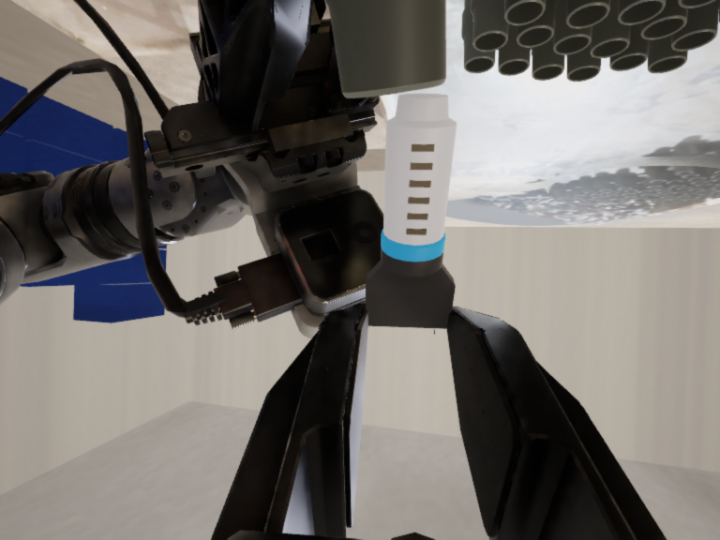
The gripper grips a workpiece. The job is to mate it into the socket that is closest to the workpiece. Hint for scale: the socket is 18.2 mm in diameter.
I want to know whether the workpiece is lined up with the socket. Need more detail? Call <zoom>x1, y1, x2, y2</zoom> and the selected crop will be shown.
<zoom>280, 0, 630, 350</zoom>
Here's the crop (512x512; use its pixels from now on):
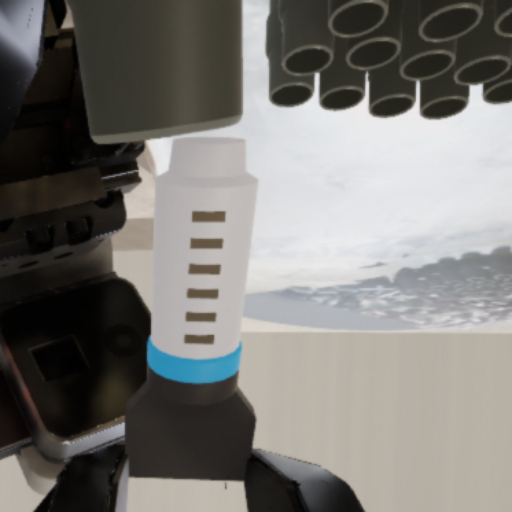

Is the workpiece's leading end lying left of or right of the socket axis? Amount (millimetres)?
6 mm right

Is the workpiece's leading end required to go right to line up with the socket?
No

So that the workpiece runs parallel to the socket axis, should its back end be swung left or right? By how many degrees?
8 degrees right

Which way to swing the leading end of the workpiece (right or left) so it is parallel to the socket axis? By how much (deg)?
8 degrees left

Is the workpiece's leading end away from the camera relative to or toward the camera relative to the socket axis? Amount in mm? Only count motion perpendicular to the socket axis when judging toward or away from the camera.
Can't tell exactly from this view: somewhere between 9 mm toward and 2 mm away. A closer look or another angle would help.

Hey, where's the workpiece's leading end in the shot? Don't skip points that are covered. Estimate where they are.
[209, 140]

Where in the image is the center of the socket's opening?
[165, 131]

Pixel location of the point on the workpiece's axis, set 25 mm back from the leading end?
[196, 311]

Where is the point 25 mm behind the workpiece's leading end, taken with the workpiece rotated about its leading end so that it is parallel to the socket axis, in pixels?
[218, 311]

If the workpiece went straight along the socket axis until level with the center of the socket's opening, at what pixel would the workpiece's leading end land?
[208, 125]
